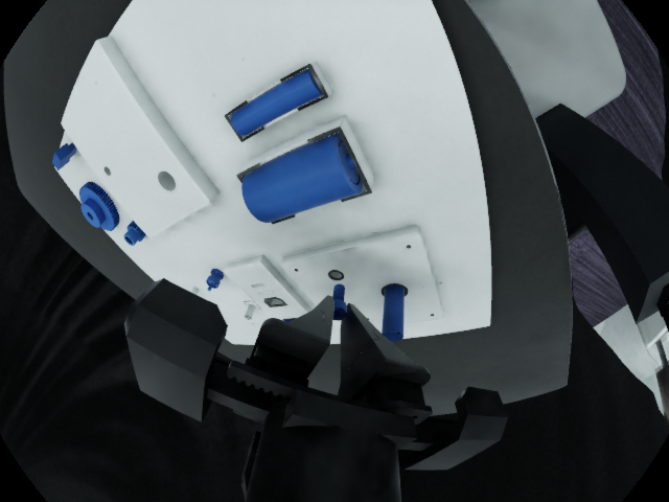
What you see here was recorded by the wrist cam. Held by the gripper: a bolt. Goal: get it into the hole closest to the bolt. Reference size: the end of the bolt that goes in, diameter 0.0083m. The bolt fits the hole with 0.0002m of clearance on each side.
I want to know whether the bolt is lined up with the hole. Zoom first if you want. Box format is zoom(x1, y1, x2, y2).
zoom(290, 250, 400, 360)
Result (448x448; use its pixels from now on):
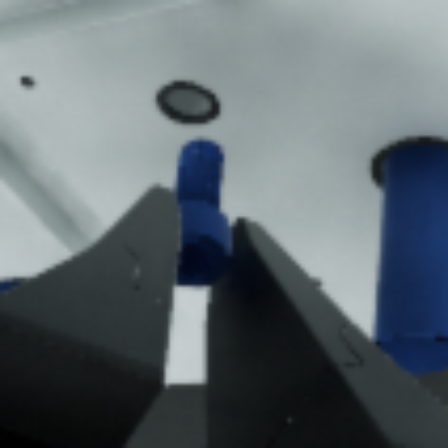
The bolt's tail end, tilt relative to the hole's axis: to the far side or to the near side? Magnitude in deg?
near side, 17°
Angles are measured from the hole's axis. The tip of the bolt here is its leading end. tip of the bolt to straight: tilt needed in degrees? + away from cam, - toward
-17°
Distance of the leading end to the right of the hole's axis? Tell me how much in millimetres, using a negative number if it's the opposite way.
5
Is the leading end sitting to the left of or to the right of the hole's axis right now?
right
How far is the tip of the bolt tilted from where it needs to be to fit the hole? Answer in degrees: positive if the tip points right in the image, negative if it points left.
-3°
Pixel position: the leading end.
[201, 156]
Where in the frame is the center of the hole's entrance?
[188, 104]
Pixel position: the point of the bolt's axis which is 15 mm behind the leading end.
[196, 208]
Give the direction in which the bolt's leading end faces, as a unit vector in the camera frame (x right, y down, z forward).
[0.08, -0.49, 0.87]
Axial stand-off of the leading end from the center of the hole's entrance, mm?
11 mm
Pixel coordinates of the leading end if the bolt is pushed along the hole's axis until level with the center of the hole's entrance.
[210, 109]
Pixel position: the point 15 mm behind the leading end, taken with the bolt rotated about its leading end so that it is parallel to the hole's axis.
[188, 223]
